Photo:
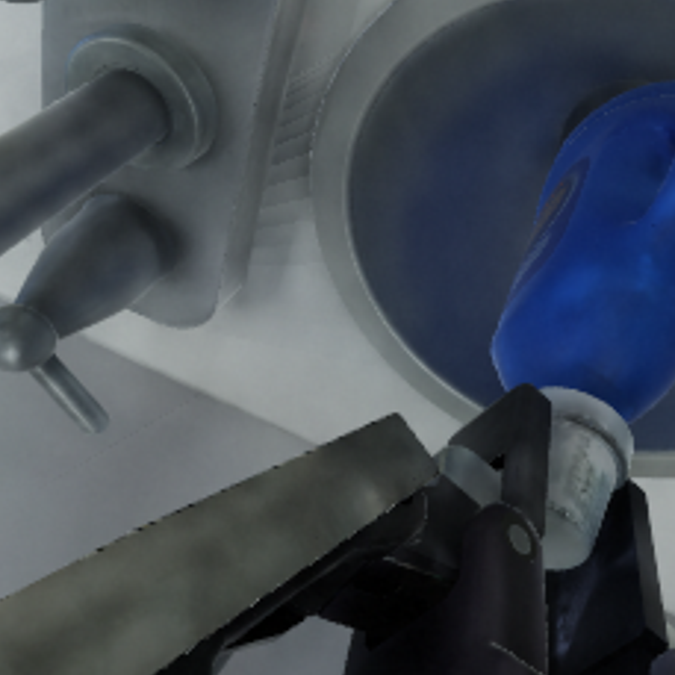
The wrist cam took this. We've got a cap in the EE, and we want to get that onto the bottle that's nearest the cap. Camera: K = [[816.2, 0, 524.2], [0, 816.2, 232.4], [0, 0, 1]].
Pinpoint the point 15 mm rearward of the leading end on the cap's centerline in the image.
[550, 494]
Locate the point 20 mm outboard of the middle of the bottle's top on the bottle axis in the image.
[562, 473]
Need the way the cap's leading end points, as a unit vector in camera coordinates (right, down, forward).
[0.28, -0.55, 0.79]
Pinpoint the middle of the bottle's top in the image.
[581, 400]
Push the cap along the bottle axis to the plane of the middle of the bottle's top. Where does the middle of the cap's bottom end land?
[581, 389]
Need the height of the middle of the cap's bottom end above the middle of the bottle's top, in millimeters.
12.4 mm
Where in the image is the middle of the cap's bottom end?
[569, 433]
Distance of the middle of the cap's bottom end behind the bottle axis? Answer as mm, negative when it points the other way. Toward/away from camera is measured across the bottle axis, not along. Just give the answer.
-2.9
